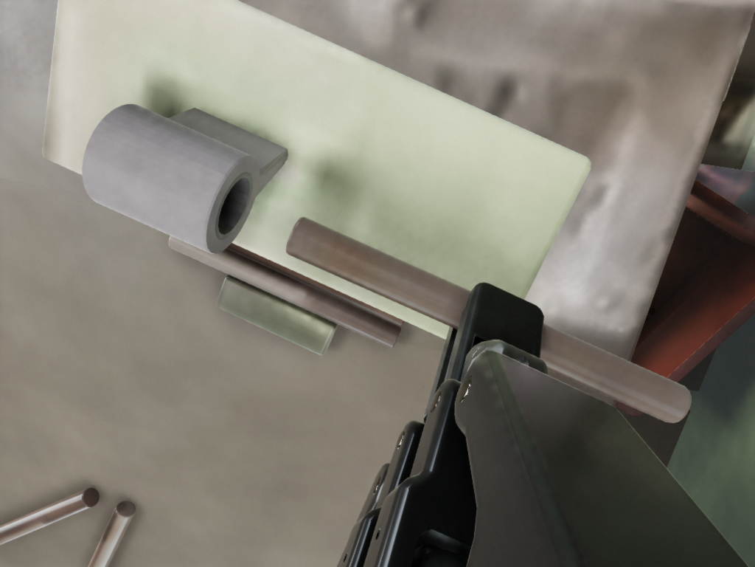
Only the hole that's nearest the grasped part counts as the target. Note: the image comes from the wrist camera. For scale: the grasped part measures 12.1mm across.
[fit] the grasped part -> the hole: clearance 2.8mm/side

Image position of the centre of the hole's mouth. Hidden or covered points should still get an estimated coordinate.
(234, 206)
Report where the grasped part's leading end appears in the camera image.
(293, 234)
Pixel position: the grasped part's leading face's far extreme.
(296, 235)
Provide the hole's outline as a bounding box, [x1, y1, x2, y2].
[218, 177, 249, 234]
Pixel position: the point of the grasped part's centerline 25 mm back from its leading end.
(371, 268)
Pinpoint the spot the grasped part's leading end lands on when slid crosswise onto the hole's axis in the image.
(292, 232)
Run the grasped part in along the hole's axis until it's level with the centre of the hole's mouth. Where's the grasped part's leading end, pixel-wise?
(236, 208)
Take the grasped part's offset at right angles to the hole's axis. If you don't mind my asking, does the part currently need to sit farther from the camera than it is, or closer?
closer
